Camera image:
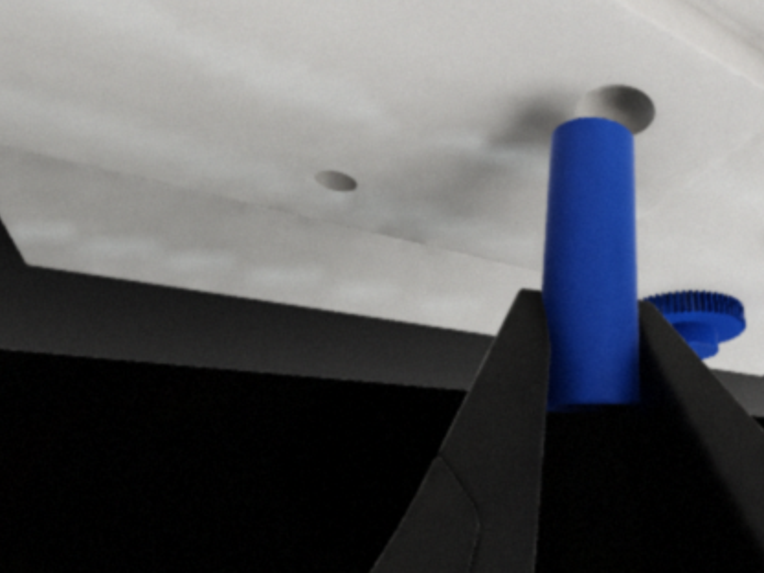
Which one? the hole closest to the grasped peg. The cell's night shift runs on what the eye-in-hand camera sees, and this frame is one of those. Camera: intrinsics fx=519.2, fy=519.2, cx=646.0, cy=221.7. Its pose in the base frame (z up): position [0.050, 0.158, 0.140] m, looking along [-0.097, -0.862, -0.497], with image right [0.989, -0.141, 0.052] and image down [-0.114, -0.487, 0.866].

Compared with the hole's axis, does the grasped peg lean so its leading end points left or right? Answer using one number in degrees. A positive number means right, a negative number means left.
1

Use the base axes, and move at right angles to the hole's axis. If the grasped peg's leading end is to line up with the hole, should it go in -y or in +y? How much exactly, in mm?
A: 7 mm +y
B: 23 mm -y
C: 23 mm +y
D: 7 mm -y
D

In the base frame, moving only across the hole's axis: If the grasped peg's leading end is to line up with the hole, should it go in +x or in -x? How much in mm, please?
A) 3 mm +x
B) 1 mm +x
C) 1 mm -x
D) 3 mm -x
A

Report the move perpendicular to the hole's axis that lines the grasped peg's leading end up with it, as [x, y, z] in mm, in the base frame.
[3.4, -6.7, 0.0]

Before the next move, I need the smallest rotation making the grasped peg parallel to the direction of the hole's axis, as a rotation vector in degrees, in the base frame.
[-5, 2, 0]

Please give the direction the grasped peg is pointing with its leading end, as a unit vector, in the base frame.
[0.04, 0.09, -1.00]

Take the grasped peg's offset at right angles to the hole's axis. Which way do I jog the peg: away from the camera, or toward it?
away

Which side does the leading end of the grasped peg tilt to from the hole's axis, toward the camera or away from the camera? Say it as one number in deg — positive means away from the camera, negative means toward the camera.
-5

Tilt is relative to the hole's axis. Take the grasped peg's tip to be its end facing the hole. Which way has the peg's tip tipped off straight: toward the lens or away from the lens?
Toward the lens, by 5°.

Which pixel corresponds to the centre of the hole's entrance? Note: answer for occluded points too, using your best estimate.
[615, 113]

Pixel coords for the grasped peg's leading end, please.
[592, 140]

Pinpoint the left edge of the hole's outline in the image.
[576, 113]

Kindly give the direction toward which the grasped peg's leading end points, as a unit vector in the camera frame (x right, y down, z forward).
[-0.03, -0.91, 0.42]

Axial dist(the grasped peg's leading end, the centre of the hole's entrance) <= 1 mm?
No

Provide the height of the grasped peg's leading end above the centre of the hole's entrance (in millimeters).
12

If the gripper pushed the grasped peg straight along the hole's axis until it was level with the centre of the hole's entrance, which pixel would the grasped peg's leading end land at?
[592, 94]

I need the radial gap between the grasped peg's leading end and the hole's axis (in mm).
8
